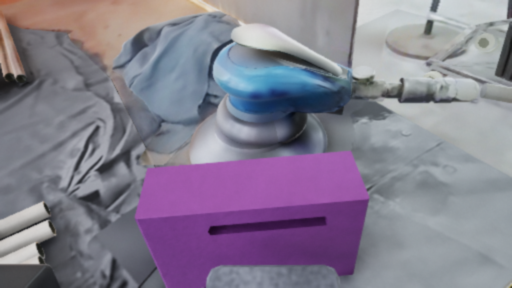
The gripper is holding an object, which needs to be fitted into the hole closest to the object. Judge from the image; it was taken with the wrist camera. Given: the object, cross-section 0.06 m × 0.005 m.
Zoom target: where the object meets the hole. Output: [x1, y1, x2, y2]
[160, 28, 420, 288]
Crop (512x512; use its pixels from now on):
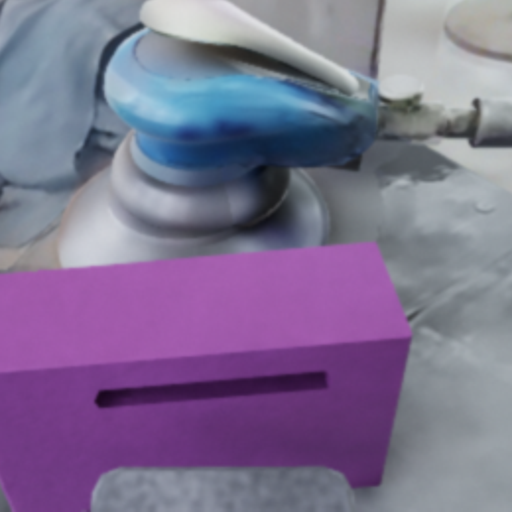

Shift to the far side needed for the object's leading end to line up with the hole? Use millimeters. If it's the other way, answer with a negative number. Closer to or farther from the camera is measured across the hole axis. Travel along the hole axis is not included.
0.1

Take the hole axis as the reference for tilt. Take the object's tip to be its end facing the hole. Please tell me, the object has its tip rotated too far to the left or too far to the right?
Too far to the right.

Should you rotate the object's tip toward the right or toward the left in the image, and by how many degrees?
Toward the left, 5°

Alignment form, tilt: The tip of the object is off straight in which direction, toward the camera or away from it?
The tip is off straight by 10° toward the camera.

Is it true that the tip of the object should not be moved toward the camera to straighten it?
Yes
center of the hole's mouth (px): (213, 389)
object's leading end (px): (221, 466)
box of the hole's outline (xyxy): [91, 370, 333, 408]
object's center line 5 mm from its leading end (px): (221, 488)
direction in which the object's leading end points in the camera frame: [0.01, -0.77, 0.63]
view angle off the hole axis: 53°

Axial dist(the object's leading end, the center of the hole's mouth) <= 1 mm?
no
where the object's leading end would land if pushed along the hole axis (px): (213, 389)
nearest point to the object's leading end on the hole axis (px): (221, 466)
